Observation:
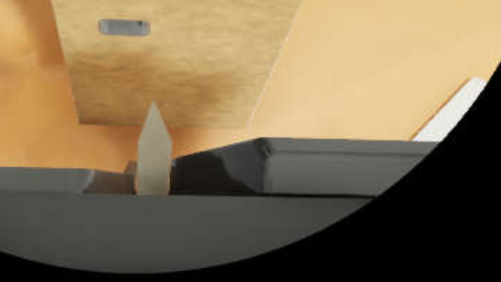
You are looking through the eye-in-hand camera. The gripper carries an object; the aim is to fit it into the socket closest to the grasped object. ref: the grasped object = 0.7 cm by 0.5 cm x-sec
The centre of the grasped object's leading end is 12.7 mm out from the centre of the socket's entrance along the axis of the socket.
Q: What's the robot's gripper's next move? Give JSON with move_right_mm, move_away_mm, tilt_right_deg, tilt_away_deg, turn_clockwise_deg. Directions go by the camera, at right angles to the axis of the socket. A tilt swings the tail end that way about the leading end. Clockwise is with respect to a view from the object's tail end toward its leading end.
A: {"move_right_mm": -5.9, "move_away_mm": -3.0, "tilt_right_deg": 0, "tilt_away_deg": 0, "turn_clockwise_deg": 3}

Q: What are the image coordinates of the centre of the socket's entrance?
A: (124, 27)

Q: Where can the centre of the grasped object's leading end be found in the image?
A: (153, 99)

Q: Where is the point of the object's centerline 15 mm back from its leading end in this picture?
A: (151, 180)

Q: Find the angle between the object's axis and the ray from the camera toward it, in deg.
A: 71 degrees

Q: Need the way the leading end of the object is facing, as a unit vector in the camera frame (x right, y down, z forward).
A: [0.00, -0.94, 0.35]

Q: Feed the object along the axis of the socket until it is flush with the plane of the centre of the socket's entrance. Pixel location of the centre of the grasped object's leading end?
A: (155, 35)
